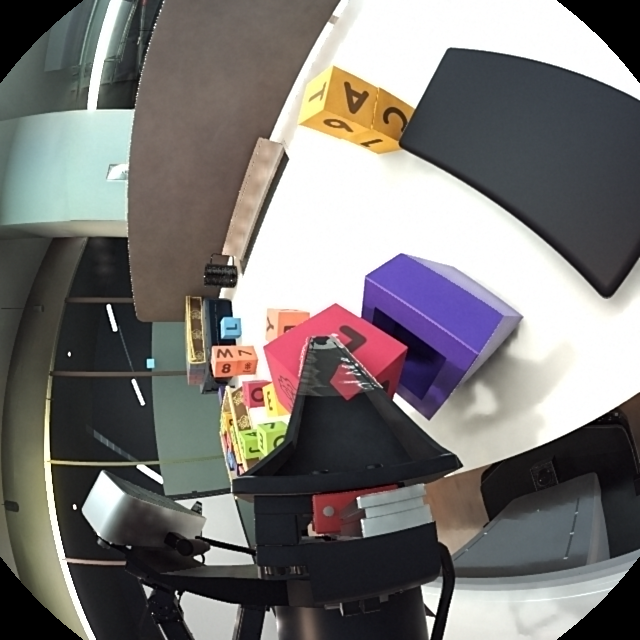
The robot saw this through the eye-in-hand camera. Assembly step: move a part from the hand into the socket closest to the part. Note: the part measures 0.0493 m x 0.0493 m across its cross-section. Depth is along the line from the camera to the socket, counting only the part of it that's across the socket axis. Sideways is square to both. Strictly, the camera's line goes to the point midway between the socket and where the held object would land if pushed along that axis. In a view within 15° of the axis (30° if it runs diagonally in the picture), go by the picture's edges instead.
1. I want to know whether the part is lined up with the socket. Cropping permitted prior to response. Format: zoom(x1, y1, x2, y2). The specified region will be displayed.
zoom(250, 230, 450, 430)
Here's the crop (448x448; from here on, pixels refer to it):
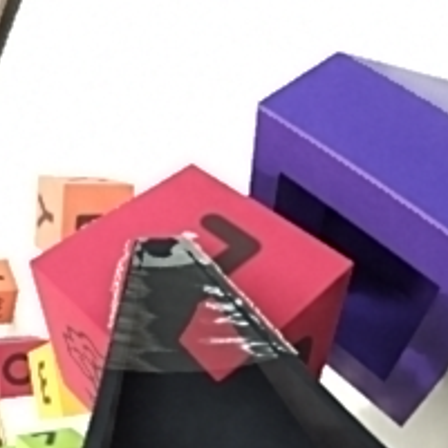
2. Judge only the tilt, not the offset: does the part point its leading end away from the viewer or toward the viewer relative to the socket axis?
Away
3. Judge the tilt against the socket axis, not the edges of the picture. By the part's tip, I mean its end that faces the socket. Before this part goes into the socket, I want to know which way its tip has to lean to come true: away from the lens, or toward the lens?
Toward the lens
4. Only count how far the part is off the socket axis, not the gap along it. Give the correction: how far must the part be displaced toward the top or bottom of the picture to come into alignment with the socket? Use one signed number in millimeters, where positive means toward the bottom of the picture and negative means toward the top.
+14.9 mm
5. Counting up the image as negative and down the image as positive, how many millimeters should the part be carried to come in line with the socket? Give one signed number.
+14.9 mm
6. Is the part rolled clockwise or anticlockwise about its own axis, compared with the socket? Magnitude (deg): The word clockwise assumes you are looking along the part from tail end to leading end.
5.7° anticlockwise
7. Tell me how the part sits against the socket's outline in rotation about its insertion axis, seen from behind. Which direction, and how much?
Counterclockwise, 5.7 degrees
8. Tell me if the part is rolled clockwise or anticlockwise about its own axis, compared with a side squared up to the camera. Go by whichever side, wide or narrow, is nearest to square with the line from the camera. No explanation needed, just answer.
Anticlockwise
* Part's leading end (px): [259, 279]
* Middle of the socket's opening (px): [337, 284]
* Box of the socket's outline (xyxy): [261, 170, 441, 382]
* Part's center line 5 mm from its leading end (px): [246, 289]
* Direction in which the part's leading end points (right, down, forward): [0.74, -0.46, 0.48]
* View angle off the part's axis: 57.4°
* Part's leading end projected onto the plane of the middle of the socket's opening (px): [302, 242]
